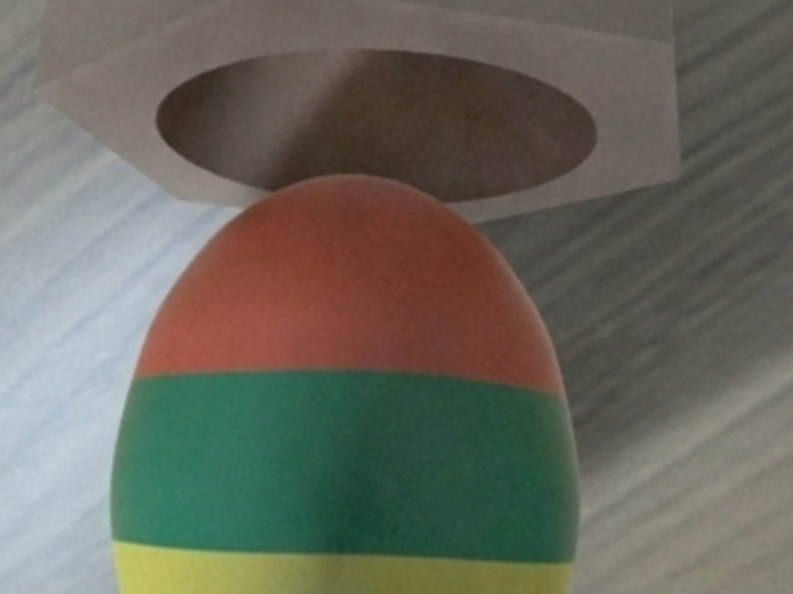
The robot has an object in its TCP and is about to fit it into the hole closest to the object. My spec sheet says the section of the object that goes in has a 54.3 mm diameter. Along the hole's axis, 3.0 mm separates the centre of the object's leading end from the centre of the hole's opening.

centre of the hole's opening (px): (374, 140)
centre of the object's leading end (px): (354, 182)
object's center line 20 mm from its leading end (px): (349, 329)
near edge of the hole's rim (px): (380, 49)
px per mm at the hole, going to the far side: 2.7
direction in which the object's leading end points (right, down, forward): [0.04, -0.94, 0.34]
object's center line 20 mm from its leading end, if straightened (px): (347, 328)
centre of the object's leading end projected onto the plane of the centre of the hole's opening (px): (355, 161)
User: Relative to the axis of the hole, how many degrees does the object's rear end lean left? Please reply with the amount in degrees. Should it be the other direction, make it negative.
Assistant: -1
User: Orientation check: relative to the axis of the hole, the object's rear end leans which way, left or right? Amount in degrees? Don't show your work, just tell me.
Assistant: 1° right
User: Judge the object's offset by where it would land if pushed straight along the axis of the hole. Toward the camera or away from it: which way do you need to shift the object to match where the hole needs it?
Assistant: Toward
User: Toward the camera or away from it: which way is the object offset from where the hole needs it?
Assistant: Away
